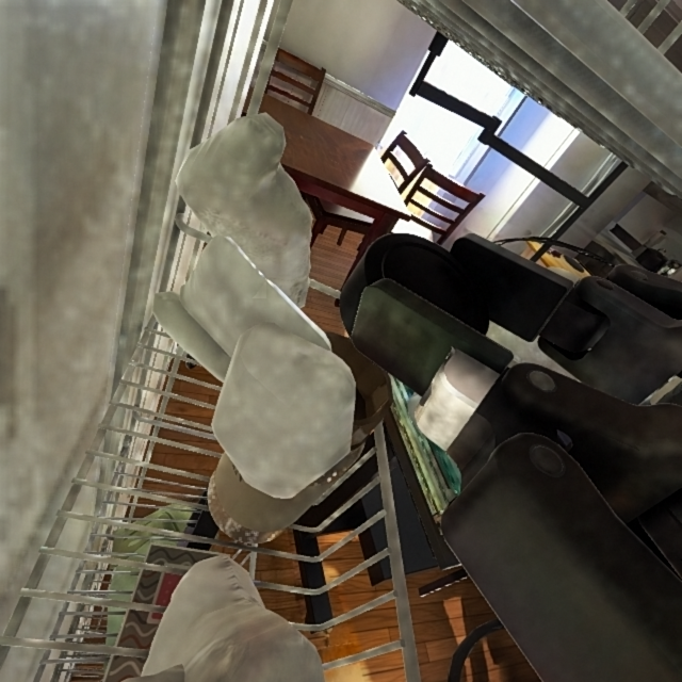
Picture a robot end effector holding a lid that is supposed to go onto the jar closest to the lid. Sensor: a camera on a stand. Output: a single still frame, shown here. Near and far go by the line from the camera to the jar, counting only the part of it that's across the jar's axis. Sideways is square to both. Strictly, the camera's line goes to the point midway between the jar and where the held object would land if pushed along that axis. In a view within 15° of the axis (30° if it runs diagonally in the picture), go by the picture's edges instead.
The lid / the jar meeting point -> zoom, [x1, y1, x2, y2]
[210, 230, 500, 520]
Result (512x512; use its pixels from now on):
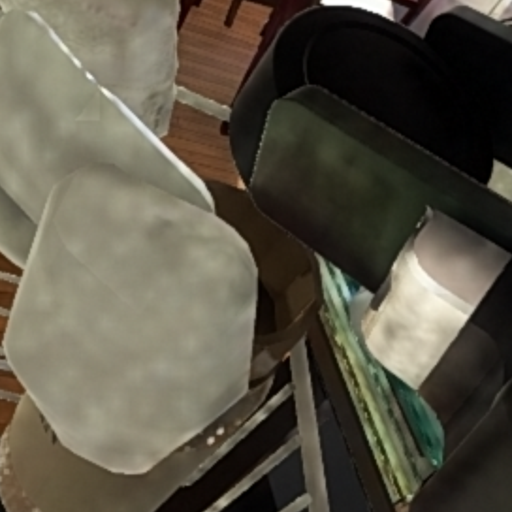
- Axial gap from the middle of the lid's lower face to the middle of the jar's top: 20.3 mm
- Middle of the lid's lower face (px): (334, 159)
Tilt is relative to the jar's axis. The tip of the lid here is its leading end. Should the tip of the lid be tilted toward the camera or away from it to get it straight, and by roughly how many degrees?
Toward the camera, 10.8°
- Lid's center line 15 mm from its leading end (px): (378, 111)
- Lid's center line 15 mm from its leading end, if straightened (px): (379, 101)
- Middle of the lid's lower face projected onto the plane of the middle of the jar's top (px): (282, 226)
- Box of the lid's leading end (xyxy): [228, 68, 430, 265]
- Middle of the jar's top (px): (236, 254)
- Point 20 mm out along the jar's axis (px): (287, 185)
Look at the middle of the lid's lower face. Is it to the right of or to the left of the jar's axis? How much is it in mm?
Right, 3.9 mm
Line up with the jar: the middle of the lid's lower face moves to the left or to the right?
Left
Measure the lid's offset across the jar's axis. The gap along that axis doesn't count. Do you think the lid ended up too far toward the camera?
No
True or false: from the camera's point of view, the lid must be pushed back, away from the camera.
False
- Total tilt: 11.4°
